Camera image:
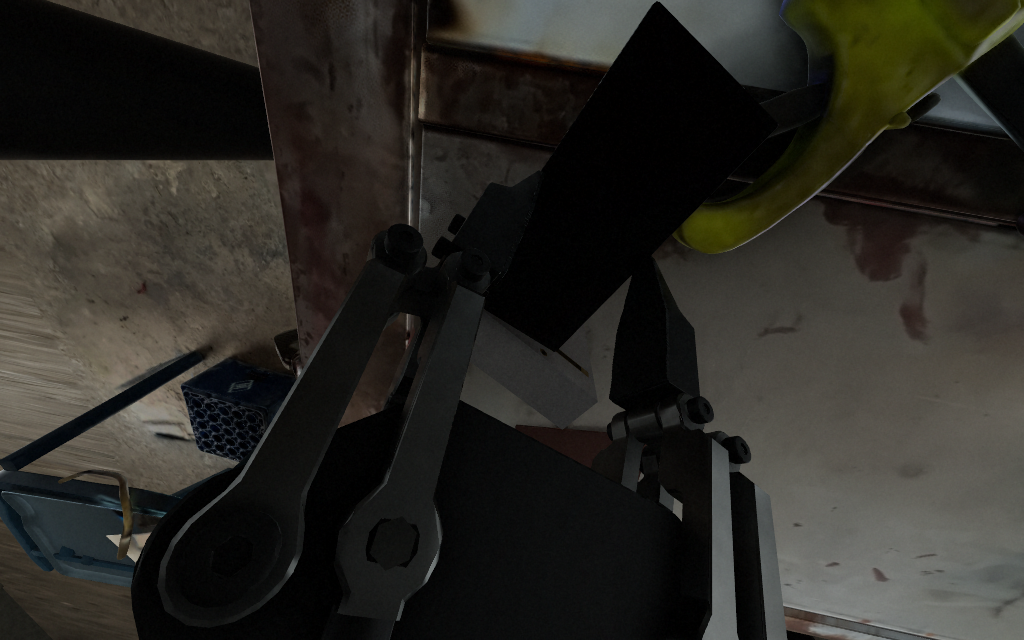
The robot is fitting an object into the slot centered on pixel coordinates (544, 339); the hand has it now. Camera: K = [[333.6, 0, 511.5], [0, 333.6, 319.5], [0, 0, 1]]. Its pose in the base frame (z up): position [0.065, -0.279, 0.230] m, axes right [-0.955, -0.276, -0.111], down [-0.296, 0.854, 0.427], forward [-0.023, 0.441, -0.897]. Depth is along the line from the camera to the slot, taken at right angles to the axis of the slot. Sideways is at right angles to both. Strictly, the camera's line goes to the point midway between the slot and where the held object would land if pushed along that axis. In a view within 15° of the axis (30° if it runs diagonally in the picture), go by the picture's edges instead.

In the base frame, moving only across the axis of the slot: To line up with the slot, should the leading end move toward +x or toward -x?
-x
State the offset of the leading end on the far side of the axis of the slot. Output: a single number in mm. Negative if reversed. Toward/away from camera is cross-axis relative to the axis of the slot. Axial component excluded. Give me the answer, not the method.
-28.6
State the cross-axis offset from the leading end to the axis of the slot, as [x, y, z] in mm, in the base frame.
[-23.0, 9.8, -22.5]
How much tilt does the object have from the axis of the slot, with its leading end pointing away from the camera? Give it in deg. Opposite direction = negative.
6
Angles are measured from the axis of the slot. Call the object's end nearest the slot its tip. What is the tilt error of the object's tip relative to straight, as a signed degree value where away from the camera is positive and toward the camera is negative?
+6°
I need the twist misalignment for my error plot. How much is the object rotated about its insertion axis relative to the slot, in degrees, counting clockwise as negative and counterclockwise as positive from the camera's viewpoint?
6°
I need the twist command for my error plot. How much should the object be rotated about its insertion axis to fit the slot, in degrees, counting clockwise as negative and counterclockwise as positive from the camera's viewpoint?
-6°
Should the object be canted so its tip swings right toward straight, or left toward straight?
Left
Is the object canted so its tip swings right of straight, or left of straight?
Right
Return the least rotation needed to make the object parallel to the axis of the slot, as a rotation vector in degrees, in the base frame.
[5, -2, -4]
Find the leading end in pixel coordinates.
(509, 323)
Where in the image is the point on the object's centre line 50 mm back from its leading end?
(582, 234)
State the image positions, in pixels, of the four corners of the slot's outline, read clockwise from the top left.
(505, 307), (580, 366), (581, 371), (504, 310)
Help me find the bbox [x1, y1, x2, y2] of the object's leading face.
[458, 291, 555, 353]
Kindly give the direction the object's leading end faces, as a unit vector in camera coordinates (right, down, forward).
[-0.55, 0.67, 0.49]
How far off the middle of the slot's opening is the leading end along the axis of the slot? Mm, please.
5.3 mm
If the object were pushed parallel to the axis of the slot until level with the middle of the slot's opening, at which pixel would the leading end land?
(501, 330)
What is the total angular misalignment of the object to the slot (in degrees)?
7°
